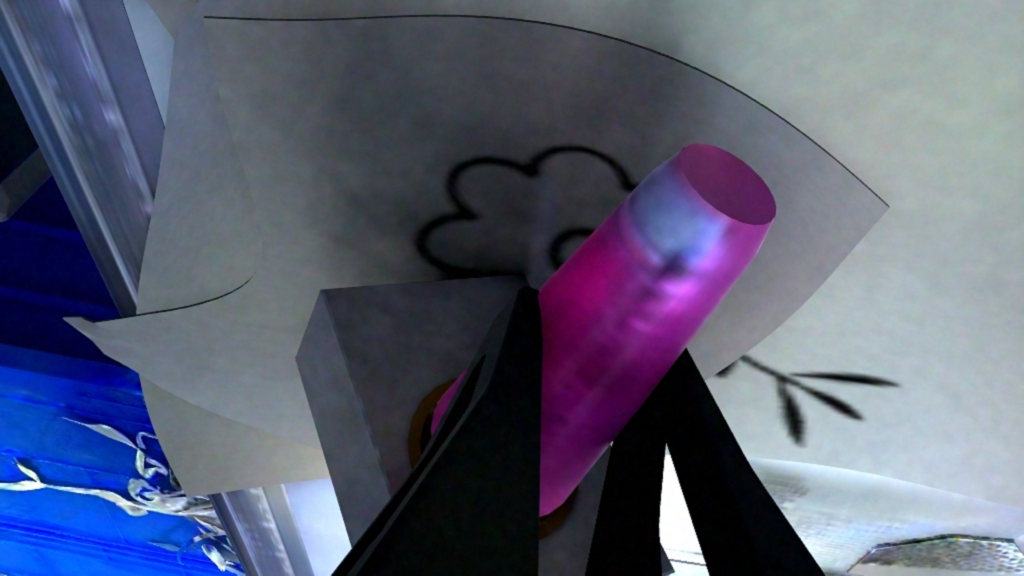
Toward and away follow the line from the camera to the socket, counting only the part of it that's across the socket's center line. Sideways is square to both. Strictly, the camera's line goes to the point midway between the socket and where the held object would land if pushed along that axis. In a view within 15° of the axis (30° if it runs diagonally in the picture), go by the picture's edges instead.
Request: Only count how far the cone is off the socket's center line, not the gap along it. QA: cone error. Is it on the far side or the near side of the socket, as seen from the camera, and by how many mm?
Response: Near side, 3 mm

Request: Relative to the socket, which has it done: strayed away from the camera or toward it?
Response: toward

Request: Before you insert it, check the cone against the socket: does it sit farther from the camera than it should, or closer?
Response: Closer
